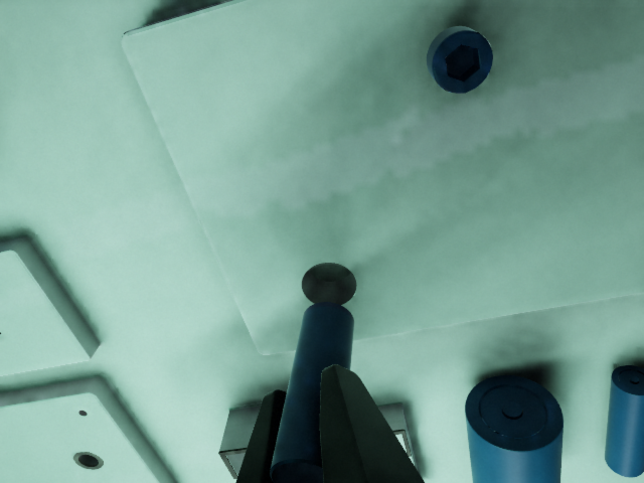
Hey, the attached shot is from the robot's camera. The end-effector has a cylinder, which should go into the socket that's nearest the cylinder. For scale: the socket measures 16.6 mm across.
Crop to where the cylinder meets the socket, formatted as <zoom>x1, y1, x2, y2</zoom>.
<zoom>130, 103, 510, 483</zoom>
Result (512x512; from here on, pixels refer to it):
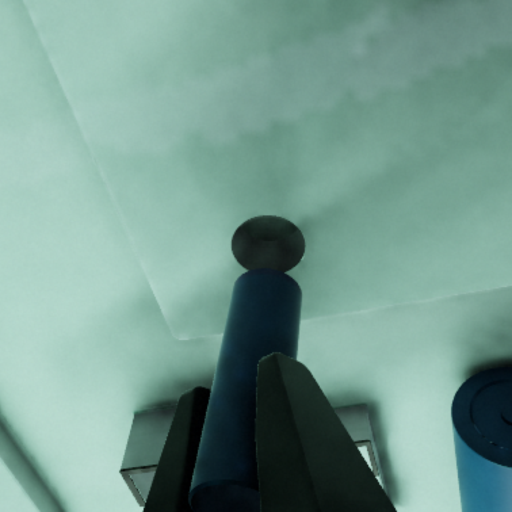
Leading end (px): [267, 292]
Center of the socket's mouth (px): [268, 246]
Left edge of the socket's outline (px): [231, 244]
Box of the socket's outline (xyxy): [231, 215, 305, 275]
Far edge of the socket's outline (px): [267, 275]
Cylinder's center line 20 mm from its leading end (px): [256, 364]
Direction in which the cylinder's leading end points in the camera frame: [0.12, -0.58, 0.81]
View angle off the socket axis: 36 degrees
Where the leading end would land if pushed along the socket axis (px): [268, 272]
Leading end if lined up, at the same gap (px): [267, 265]

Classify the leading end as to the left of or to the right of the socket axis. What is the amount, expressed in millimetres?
0.3 mm right

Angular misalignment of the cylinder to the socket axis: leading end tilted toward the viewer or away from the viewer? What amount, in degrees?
5 degrees toward

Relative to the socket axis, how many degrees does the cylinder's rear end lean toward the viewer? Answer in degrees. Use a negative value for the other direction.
-5

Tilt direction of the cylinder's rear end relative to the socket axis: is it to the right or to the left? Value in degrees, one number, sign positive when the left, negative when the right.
4

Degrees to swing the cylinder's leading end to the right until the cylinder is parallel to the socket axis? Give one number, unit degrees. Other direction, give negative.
-4

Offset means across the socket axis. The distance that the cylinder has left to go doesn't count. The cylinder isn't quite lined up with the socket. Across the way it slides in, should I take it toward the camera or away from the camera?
toward

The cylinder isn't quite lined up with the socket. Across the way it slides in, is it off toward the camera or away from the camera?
away
